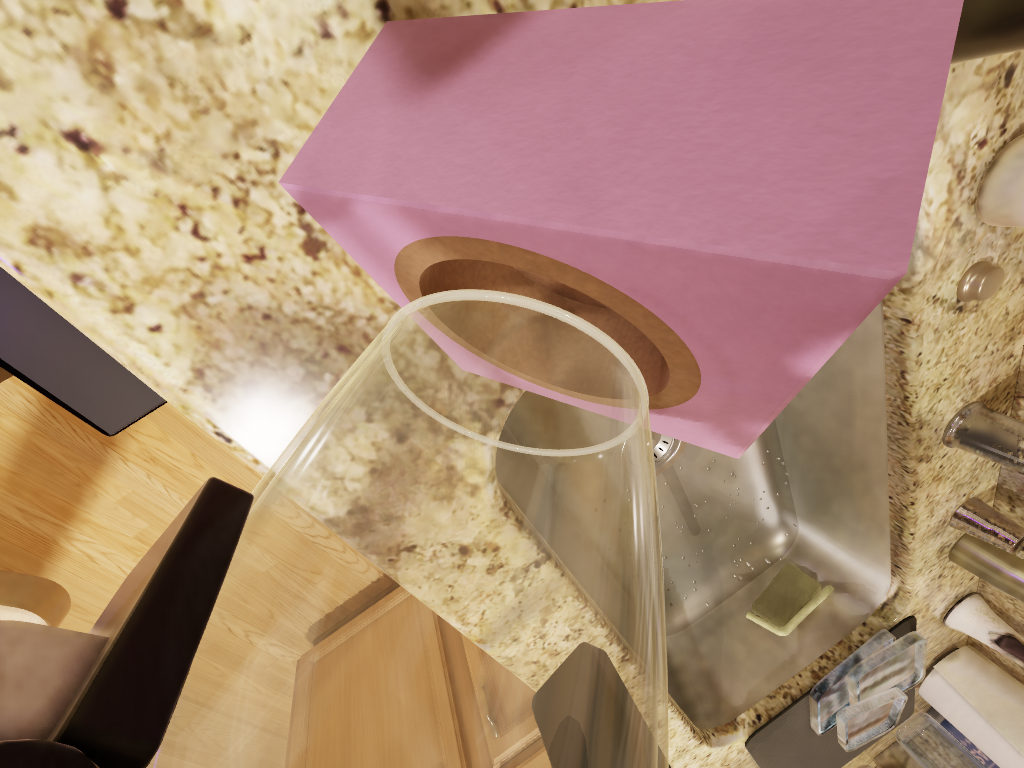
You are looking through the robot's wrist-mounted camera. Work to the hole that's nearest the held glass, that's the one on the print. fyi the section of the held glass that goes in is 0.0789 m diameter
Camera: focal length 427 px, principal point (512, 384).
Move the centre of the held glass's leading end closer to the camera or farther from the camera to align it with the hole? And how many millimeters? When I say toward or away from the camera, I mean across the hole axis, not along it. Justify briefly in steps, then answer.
Leading end at (510, 388), hole at (538, 342)
Gap along the axis ≈ 20.8 mm
Pushed straight in, it lands at (540, 319)
Its miss has a component of 21.6 px closer to the camera
Scale that way ≈ 1.28 px/mm
Offset = 21.6 / 1.28 = 16.9 mm
So: Farther, 16.9 mm
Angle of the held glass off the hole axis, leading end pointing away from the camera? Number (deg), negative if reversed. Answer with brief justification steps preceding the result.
If it were straight, the held glass would be seen about 77° from end-on
It's seen about 58° from end-on
Its rear end leans 77 - 58 = 19° closer to the camera, so its leading end points farther from the camera
So: +19
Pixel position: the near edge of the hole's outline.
(564, 284)
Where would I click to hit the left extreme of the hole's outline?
(420, 290)
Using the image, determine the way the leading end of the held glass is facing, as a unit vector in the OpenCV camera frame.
[0.25, -0.81, 0.54]
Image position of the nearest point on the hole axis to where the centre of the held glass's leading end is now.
(511, 402)
